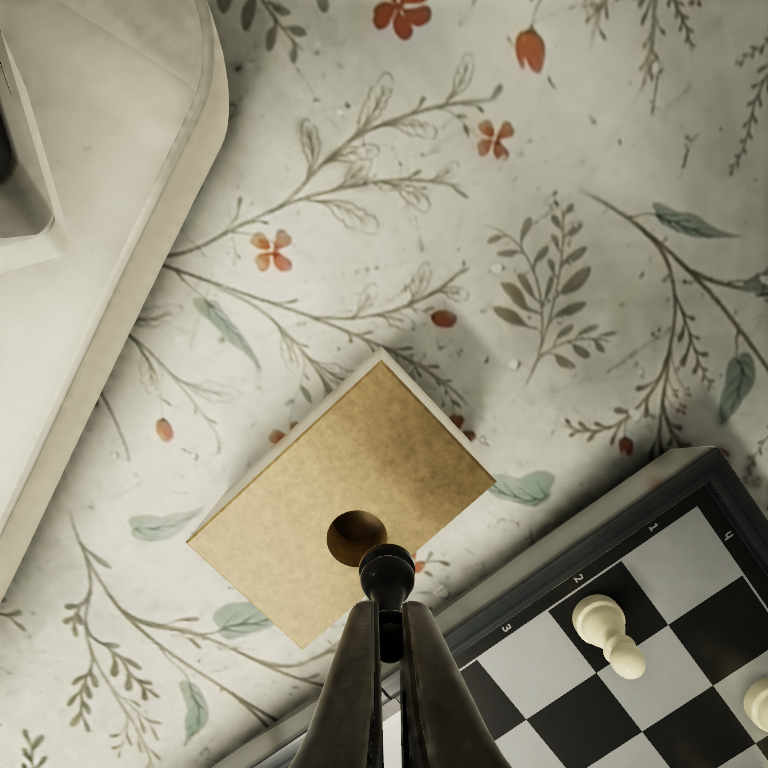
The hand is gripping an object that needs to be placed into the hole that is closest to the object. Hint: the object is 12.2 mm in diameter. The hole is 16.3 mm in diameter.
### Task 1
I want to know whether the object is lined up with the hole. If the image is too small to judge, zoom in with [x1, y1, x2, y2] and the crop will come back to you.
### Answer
[180, 390, 500, 710]
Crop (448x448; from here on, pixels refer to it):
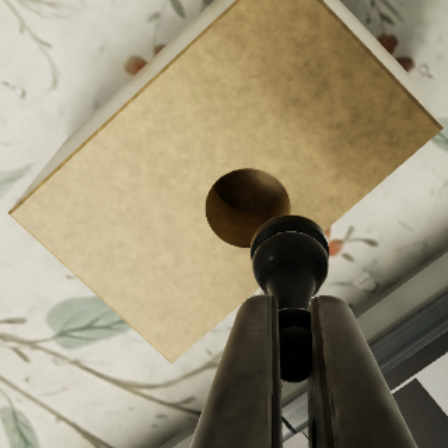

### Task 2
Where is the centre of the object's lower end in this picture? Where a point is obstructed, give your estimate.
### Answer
(289, 245)

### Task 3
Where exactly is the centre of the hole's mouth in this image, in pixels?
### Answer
(247, 208)

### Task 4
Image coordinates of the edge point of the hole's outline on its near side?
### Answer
(249, 168)

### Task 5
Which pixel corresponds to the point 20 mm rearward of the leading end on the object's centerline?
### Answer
(293, 349)

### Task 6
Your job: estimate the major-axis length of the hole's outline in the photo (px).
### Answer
86 px

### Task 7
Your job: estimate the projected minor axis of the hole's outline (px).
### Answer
79 px

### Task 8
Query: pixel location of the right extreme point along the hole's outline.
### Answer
(290, 209)

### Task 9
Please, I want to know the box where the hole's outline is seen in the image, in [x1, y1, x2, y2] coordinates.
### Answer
[205, 168, 290, 248]

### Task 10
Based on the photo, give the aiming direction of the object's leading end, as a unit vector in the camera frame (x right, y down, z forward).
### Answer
[-0.02, -0.33, 0.94]

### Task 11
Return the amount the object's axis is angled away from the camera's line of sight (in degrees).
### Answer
40°

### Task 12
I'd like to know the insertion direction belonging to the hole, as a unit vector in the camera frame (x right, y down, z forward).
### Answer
[-0.01, -0.17, 0.99]

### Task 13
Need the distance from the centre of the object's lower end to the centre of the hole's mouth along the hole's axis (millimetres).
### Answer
22.4 mm

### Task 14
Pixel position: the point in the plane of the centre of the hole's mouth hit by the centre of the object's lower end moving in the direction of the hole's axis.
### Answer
(287, 183)

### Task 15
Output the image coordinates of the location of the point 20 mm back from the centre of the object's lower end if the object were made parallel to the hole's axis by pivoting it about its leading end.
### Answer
(292, 327)

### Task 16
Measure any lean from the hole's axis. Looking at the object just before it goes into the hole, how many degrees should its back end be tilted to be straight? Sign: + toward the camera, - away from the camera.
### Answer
+10°

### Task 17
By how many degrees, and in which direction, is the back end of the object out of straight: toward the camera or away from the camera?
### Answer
10°, away from the camera

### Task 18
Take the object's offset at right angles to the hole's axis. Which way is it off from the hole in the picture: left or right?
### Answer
Right

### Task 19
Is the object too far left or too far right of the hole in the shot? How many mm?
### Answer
Right, 7.4 mm

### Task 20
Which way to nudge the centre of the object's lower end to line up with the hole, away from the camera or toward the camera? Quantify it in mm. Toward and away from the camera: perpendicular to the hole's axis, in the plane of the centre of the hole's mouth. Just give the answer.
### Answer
away, 5.4 mm

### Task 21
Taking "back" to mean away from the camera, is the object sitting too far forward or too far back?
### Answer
too far forward
